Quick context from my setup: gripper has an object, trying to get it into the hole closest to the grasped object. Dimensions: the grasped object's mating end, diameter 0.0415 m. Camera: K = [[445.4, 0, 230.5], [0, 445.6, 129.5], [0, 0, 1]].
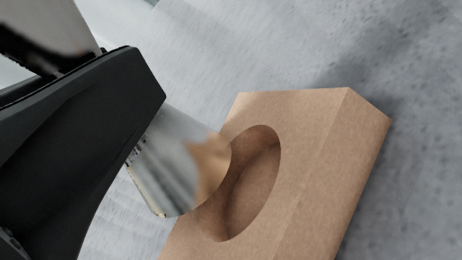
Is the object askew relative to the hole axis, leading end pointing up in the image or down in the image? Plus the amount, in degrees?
14° down
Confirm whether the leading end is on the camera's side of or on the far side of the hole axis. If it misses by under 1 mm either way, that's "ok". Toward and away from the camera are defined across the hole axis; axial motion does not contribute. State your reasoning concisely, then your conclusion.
Leading end at (187, 172), hole at (236, 180)
Gap along the axis ≈ 7.5 mm
Pushed straight in, it lands at (202, 180)
Its miss has a component of 30.4 px away from the camera
Scale that way ≈ 1.21 px/mm
Offset = 30.4 / 1.21 = 25.1 mm
So: Far side
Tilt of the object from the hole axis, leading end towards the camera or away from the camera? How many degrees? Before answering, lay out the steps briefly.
If it were straight, the object would be seen about 67° from end-on
It's seen about 55° from end-on
Its rear end leans 67 - 55 = 12° towards the camera, so its leading end points away from the camera
So: 12° away
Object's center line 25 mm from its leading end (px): (147, 133)
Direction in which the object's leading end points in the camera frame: [0.53, 0.63, 0.58]
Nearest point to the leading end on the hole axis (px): (220, 172)
